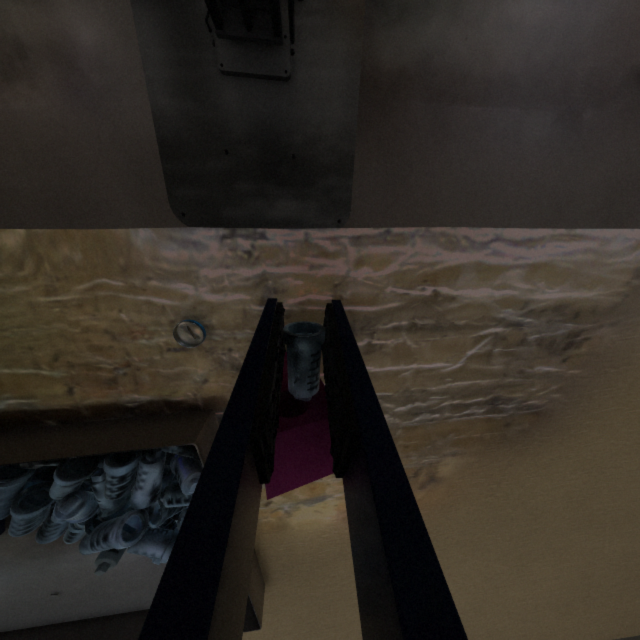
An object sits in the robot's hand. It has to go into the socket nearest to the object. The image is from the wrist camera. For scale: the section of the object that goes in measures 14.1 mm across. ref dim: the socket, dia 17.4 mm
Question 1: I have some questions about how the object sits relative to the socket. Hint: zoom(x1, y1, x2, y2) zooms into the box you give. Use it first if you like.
zoom(210, 310, 370, 470)
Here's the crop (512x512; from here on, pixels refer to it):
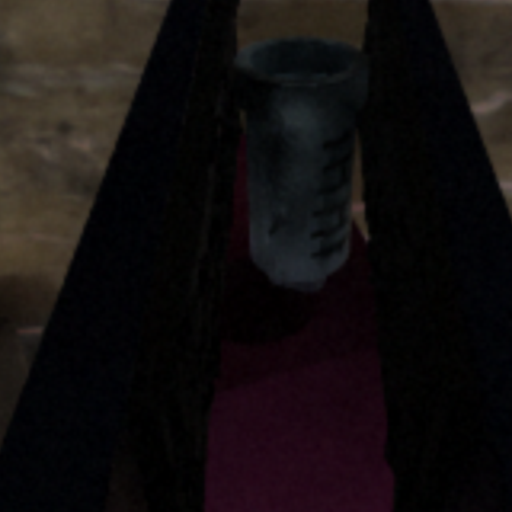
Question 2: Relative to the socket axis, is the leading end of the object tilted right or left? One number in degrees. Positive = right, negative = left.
-1
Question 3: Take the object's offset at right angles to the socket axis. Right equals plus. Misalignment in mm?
5.8 mm
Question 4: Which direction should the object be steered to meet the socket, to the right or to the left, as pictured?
It should be steered to the left.
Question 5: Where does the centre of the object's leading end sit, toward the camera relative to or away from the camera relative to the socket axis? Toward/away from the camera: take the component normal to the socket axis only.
Away
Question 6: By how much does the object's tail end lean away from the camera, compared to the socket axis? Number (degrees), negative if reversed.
0
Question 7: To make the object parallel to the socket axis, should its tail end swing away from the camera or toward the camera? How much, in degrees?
0 degrees
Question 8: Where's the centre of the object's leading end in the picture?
(300, 276)
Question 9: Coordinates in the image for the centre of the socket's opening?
(259, 295)
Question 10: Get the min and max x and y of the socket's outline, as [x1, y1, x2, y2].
[195, 255, 321, 344]
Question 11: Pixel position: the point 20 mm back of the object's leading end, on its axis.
(300, 152)
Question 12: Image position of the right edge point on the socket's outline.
(321, 291)
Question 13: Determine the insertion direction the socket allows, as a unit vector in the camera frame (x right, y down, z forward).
[-0.02, 0.94, 0.33]
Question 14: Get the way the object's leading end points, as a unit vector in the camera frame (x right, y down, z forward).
[-0.03, 0.94, 0.33]
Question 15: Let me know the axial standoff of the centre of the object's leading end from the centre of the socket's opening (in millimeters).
1.5
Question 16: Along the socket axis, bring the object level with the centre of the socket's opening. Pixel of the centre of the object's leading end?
(300, 284)
